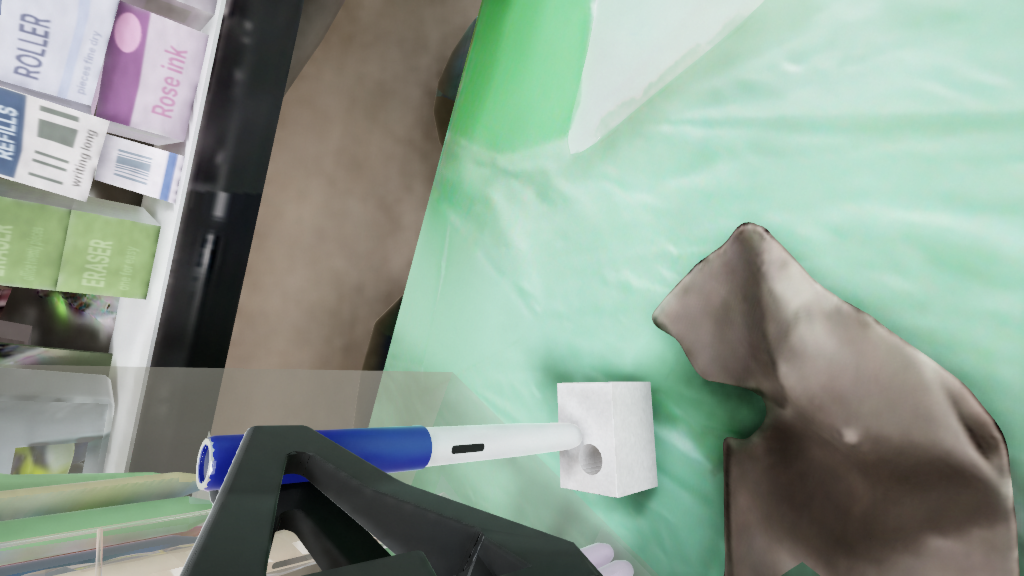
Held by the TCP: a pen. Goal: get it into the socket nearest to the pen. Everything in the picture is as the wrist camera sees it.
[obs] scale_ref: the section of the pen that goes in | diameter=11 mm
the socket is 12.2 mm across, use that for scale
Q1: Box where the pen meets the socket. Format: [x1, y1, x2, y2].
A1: [490, 350, 640, 500]
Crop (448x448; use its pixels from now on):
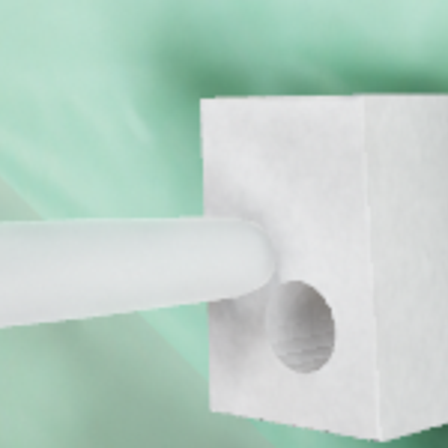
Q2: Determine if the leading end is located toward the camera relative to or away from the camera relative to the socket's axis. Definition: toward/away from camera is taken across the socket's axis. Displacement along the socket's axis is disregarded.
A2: Away
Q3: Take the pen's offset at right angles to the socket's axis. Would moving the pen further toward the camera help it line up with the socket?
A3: Yes
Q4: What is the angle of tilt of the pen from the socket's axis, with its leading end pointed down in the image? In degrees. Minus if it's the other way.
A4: 1
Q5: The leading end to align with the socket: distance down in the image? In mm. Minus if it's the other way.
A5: 10
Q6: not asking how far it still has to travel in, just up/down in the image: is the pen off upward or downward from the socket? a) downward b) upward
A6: b
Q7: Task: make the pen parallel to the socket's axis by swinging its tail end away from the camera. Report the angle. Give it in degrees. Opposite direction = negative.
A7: 2
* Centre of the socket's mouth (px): [299, 326]
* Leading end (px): [255, 254]
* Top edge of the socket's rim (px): [290, 280]
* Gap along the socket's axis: 1 mm
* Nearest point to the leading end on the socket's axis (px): [293, 327]
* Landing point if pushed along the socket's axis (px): [261, 253]
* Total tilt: 3°
